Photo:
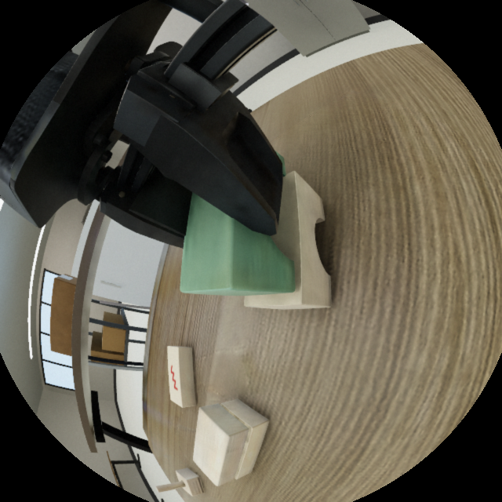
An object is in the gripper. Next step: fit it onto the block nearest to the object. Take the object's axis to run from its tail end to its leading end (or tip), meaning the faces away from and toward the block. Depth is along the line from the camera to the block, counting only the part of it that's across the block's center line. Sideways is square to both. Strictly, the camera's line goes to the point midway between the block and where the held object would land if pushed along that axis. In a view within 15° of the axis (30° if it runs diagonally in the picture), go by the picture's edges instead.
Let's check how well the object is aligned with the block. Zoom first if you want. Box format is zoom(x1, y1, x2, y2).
zoom(130, 80, 390, 340)
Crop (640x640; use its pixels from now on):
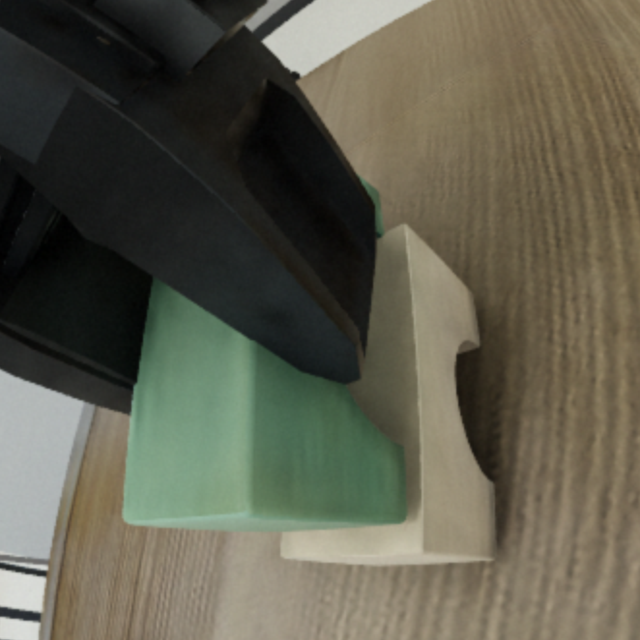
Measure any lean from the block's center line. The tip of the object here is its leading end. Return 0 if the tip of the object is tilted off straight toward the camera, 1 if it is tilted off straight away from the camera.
1
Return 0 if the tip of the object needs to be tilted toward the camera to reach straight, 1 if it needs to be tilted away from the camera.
0
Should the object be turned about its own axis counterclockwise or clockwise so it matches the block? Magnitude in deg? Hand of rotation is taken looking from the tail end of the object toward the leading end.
0 degrees
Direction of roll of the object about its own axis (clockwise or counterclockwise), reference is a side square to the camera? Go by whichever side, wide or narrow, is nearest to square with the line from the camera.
counterclockwise
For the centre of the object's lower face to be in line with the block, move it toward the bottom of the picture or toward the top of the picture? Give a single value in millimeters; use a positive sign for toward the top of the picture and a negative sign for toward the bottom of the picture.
-2.4
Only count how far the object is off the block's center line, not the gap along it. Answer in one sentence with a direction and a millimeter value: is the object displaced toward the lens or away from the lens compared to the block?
It is displaced 3.5 mm away from the lens.
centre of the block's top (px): [346, 381]
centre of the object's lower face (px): [327, 355]
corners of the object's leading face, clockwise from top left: [275, 255], [381, 190], [410, 523], [269, 533]
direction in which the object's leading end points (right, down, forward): [0.72, 0.20, 0.67]
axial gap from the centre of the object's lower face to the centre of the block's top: 3.8 mm
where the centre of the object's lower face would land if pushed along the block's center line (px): [341, 363]
